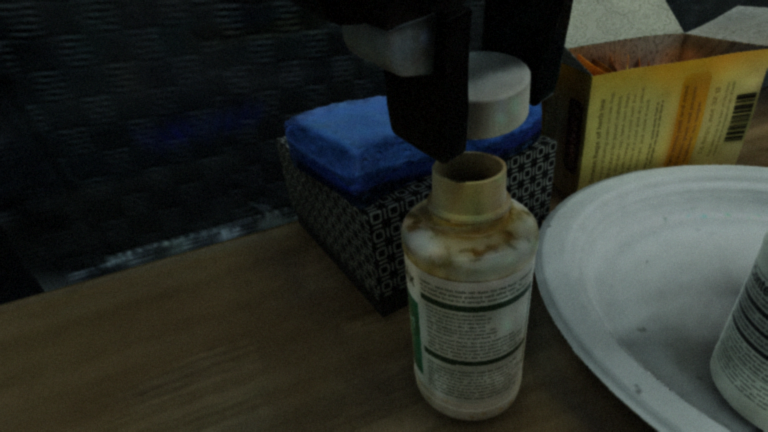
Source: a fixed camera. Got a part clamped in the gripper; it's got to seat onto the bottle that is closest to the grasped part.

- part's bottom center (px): [476, 111]
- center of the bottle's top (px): [468, 165]
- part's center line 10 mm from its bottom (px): [476, 77]
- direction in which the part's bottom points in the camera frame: [0.13, 0.71, 0.70]
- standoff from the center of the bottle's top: 15.9 mm
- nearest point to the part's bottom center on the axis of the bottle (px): [469, 112]
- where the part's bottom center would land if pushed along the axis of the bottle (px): [475, 164]
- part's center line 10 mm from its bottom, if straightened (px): [476, 74]
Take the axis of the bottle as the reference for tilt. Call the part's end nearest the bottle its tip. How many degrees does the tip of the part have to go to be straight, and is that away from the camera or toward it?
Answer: 13°, toward the camera
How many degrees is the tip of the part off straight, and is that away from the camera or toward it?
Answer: 13°, away from the camera
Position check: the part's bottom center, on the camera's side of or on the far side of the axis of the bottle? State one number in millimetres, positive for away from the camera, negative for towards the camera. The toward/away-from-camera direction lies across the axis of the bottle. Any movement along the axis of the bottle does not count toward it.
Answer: 1.1
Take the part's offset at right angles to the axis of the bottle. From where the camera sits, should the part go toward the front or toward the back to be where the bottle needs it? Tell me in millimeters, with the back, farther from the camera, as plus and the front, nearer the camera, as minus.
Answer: -1.1 mm
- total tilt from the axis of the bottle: 13 degrees
